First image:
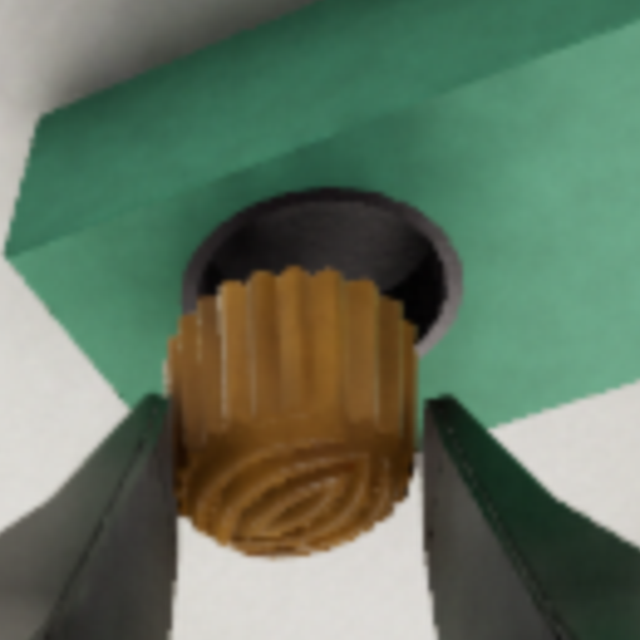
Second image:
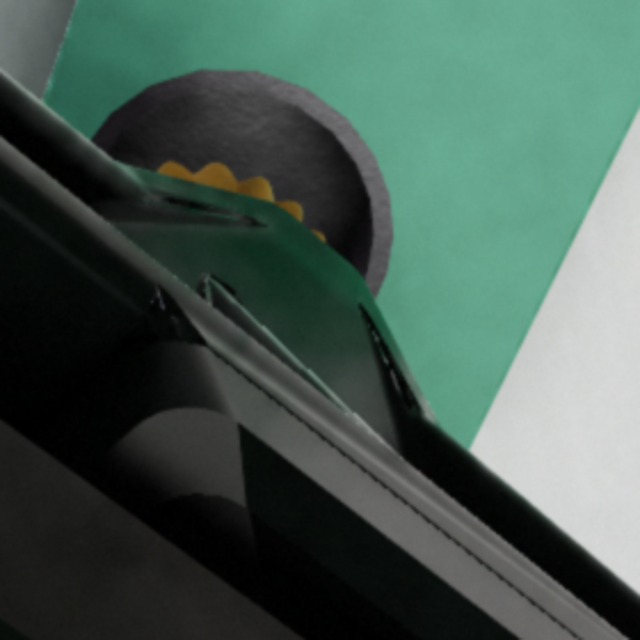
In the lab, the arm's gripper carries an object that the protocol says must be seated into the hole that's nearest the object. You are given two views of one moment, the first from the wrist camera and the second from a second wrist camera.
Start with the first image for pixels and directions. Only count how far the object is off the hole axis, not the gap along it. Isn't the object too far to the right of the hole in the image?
No
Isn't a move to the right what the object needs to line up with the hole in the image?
Yes
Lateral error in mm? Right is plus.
-3.6 mm
